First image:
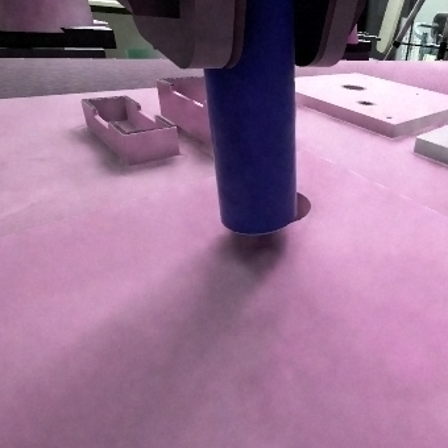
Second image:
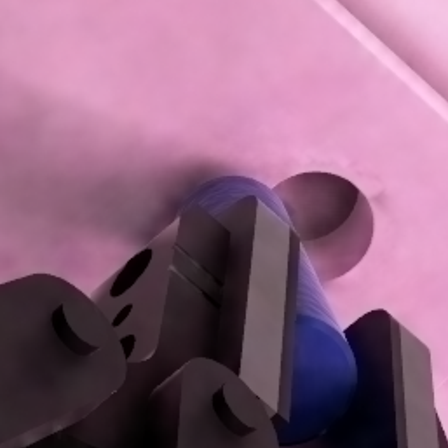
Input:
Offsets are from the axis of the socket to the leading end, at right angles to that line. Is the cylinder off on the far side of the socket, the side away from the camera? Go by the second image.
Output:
No

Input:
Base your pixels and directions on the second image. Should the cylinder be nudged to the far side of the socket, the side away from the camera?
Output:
Yes

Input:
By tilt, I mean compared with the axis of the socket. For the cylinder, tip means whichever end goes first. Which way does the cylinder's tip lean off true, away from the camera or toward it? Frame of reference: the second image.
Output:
Away

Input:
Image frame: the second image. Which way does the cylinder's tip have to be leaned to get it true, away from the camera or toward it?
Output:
Toward

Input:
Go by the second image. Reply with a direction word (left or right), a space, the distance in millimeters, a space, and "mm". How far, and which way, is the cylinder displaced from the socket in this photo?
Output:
left 10.9 mm

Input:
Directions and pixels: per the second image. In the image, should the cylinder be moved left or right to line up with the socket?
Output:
Right

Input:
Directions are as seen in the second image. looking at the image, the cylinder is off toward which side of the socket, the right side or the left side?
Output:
the left side

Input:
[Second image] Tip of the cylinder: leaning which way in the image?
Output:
Left

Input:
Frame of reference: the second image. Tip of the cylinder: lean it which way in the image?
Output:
Right

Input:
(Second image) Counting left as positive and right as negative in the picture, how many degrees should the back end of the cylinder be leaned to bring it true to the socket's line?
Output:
4.0°
